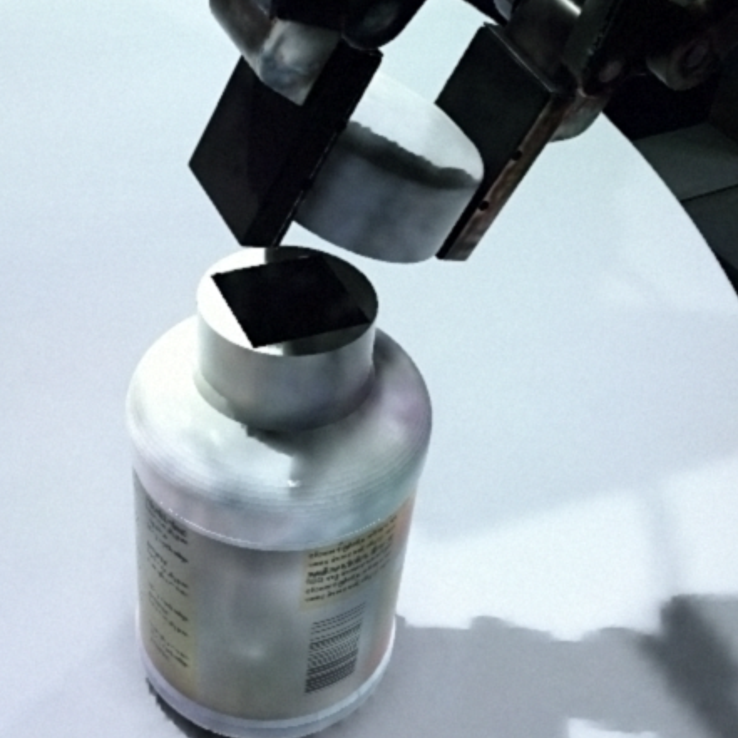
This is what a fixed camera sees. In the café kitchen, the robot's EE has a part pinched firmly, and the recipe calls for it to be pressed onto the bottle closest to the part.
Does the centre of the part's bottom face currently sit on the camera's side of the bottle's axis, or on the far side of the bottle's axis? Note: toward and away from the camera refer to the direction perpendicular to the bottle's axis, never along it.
Far side
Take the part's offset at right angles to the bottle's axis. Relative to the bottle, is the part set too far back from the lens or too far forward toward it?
Too far back from the lens, 15.4 mm.
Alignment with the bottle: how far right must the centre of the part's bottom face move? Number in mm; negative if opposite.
-7.8
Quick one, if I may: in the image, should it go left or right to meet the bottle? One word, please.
left
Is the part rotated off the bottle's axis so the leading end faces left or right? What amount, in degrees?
21° left
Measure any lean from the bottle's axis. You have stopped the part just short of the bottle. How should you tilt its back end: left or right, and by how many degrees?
Left, 21°
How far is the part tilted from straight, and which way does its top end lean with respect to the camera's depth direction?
4 degrees, top end away from the camera
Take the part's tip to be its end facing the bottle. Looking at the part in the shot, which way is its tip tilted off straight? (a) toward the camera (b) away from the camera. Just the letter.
a
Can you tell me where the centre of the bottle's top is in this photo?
(288, 297)
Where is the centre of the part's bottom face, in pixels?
(343, 190)
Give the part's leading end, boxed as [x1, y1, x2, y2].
[239, 122, 441, 263]
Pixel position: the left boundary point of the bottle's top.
(196, 289)
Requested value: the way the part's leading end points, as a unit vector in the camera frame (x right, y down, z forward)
[-0.46, 0.72, 0.52]
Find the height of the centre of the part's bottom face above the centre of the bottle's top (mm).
12.6
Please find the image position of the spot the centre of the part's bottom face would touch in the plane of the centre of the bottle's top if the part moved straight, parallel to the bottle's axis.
(337, 249)
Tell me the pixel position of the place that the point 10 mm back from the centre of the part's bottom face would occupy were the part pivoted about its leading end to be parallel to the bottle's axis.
(348, 139)
